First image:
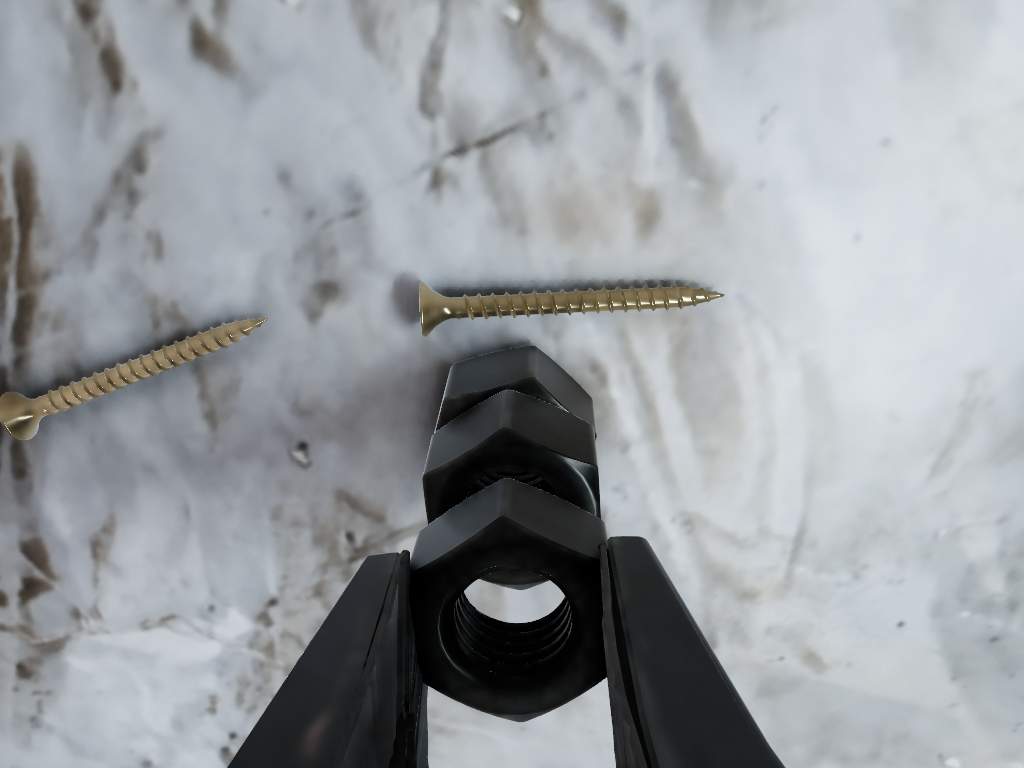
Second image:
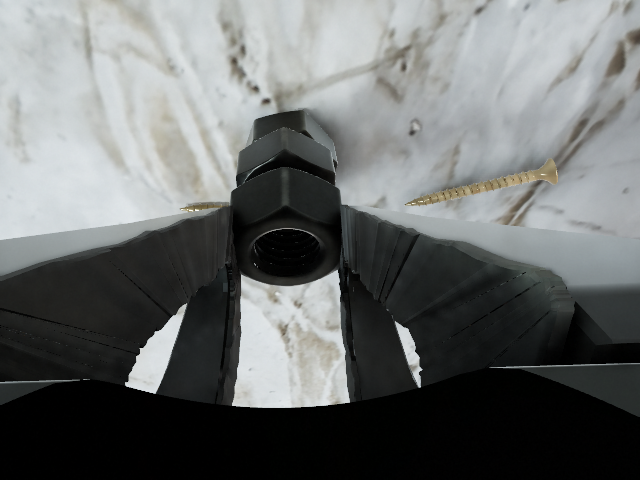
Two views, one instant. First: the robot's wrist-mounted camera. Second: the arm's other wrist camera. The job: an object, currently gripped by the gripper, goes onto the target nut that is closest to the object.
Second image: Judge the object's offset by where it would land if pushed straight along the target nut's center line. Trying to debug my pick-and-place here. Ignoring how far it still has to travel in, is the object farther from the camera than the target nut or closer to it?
Closer

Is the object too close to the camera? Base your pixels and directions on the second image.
Yes.

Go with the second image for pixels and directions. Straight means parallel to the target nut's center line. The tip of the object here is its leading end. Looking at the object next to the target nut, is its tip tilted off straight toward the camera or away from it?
Its tip is tilted off toward the camera.

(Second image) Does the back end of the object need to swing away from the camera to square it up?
No

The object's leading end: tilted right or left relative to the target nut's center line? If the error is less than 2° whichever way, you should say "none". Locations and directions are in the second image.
none

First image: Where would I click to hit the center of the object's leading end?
(515, 570)

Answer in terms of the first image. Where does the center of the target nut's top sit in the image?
(513, 518)

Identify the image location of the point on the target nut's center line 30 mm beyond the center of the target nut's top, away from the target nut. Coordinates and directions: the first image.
(502, 718)

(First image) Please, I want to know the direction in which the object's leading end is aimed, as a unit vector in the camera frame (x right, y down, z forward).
[0.03, -0.29, 0.96]

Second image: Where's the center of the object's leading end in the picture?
(286, 208)

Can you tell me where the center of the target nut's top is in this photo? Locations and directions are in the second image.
(287, 201)

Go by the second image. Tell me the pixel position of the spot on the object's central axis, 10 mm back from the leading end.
(287, 246)

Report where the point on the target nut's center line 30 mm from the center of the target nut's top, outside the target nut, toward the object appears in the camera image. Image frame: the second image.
(291, 304)

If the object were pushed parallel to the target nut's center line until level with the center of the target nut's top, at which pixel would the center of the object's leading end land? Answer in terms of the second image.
(285, 190)

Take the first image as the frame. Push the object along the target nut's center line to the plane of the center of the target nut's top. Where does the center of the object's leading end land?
(516, 537)

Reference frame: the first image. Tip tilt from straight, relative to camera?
10° away from the camera.

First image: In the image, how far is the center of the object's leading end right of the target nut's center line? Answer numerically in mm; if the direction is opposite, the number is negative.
0.5

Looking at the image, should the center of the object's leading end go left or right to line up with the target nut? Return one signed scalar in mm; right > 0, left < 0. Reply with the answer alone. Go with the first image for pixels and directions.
-0.5
